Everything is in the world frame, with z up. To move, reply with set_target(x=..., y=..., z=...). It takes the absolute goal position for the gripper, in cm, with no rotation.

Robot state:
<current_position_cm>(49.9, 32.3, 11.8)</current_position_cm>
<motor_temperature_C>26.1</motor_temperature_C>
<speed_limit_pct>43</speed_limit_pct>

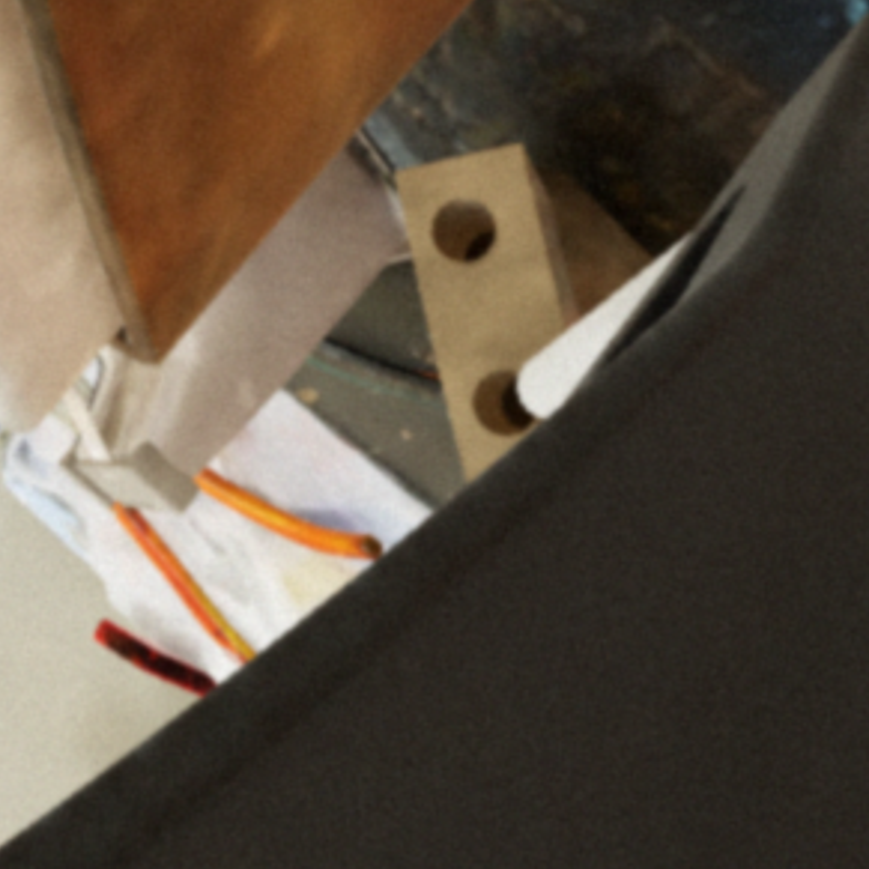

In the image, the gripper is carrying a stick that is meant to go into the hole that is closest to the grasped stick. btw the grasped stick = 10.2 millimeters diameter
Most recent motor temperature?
26.1 C

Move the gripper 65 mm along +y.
set_target(x=49.9, y=38.8, z=11.8)
